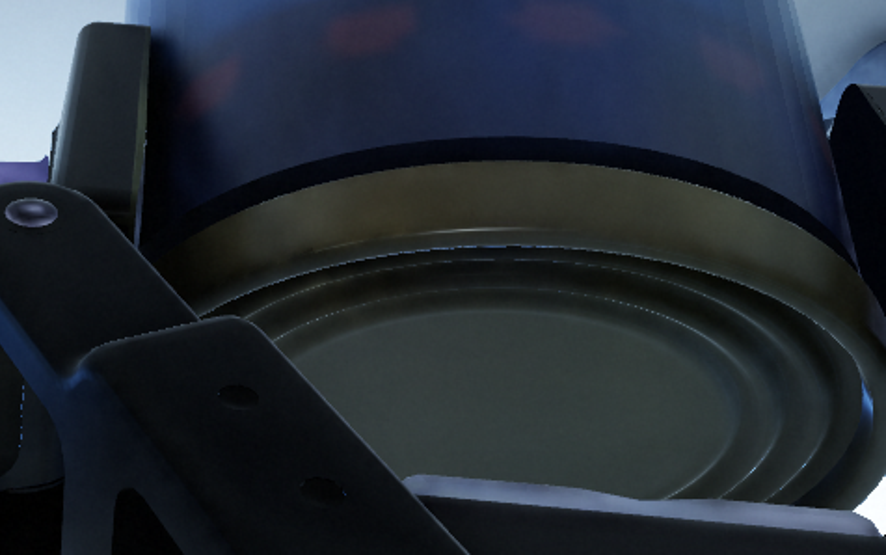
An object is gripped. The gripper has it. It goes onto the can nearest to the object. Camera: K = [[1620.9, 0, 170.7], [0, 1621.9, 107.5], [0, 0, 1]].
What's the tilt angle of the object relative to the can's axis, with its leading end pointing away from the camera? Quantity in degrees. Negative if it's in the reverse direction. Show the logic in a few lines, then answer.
If it were straight, the object would be seen about 65° from end-on
It's seen about 60° from end-on
Its rear end leans 65 - 60 = 5° closer to the camera, so its leading end points farther from the camera
=> 5
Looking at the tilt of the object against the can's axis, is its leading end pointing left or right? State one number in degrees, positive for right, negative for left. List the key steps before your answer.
Leading end at (477, 397)
10 mm back along its center line: (483, 492)
If it were straight, that would be at (484, 496)
The difference has a component of 0.2 px left
At about 11.01 px/mm, that's 0.2 / 11.01 = 0.0 mm
Its rear end leans asin(0.0 / 10) = 0° that way
=> 0
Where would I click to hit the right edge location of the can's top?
(863, 335)
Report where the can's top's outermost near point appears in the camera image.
(454, 143)
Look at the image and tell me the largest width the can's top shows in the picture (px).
760
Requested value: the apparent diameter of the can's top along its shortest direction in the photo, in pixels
352
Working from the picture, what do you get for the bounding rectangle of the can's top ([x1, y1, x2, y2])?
[100, 142, 859, 497]
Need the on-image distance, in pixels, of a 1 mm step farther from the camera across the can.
4.7
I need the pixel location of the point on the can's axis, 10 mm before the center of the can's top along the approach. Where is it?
(476, 448)
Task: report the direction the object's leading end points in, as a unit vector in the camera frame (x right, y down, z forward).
[0.06, -0.77, 0.64]
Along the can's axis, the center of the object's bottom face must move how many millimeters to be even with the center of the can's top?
4.6 mm
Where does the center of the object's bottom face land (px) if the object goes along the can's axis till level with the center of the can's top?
(474, 353)
